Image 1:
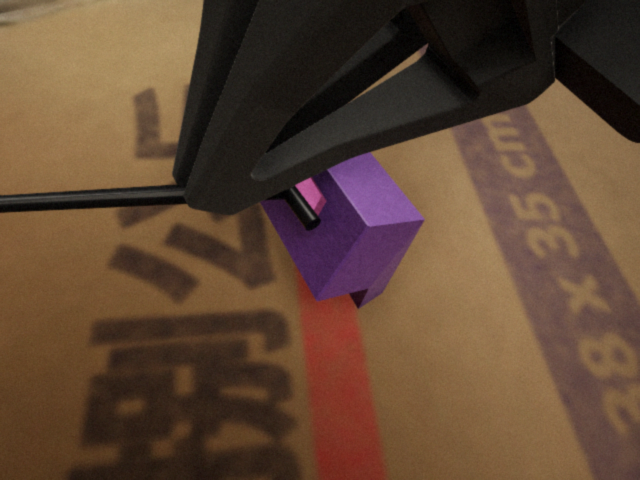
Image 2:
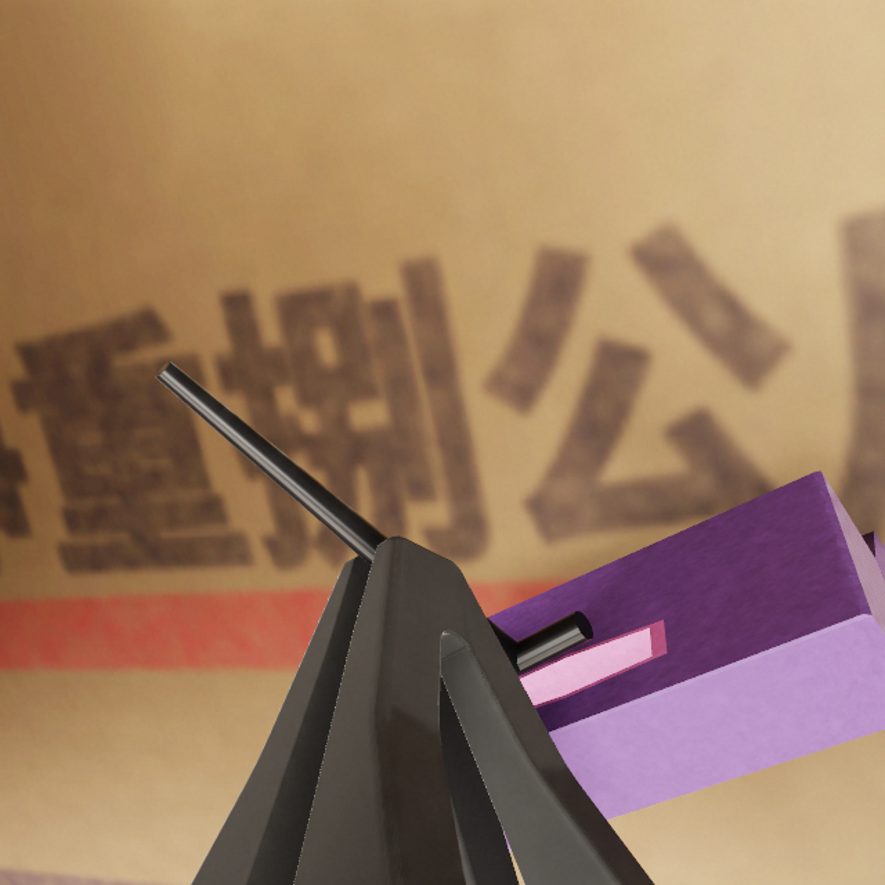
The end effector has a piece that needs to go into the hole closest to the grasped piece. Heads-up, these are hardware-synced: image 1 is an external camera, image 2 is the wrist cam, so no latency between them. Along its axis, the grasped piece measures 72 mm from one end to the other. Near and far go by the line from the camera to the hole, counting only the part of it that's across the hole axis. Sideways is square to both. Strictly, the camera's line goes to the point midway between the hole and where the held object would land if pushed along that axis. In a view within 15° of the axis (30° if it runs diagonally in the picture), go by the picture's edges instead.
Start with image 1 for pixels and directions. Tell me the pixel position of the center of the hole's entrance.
(293, 168)

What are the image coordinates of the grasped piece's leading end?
(293, 188)

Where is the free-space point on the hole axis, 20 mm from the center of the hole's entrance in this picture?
(231, 168)

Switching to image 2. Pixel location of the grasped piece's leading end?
(520, 670)

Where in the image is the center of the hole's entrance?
(566, 675)

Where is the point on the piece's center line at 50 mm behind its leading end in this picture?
(290, 476)

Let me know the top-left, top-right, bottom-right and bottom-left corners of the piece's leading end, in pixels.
(454, 694), (592, 623), (594, 644), (452, 715)

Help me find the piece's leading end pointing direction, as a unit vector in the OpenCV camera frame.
[0.66, 0.62, 0.42]

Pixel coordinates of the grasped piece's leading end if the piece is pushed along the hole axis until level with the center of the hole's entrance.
(530, 682)

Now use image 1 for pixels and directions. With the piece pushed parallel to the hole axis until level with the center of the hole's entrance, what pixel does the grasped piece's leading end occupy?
(301, 187)

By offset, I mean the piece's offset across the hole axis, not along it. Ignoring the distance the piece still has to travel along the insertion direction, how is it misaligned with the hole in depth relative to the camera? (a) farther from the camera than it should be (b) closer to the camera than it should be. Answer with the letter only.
b

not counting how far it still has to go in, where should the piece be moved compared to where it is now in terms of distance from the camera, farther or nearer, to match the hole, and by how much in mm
farther, 3.7 mm

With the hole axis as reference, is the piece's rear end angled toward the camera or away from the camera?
Toward

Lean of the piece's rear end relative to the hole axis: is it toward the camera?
Yes
